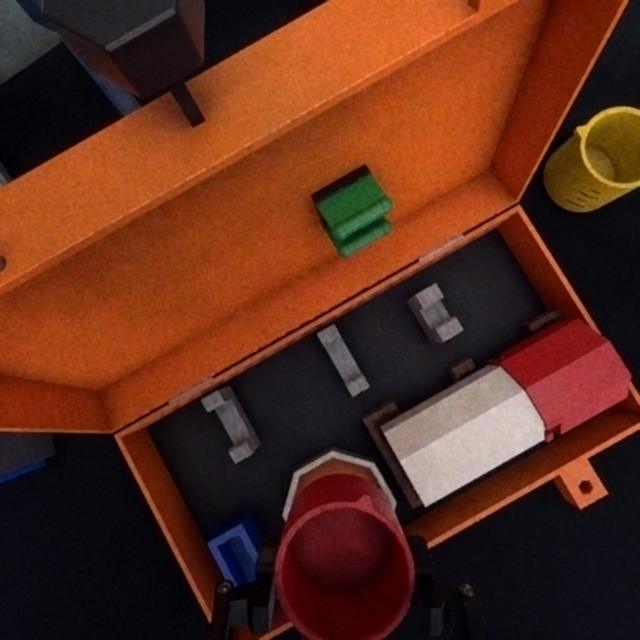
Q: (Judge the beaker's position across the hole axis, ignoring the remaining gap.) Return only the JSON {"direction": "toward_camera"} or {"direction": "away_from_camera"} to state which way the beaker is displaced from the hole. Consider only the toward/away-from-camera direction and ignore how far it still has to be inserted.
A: {"direction": "toward_camera"}
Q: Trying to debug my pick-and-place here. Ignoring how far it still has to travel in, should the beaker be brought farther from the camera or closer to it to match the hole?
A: Farther
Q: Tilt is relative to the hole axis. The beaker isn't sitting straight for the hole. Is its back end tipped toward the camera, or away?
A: Toward
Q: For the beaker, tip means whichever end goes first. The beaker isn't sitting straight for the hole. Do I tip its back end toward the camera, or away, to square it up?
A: Away
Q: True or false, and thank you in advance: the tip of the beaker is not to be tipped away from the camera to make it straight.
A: True
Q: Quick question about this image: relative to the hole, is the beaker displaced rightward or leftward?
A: It's displaced rightward.
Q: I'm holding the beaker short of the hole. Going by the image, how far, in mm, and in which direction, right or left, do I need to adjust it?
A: 1.1 mm, left
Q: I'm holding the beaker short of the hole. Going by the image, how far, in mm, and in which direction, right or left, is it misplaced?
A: 1.1 mm, right
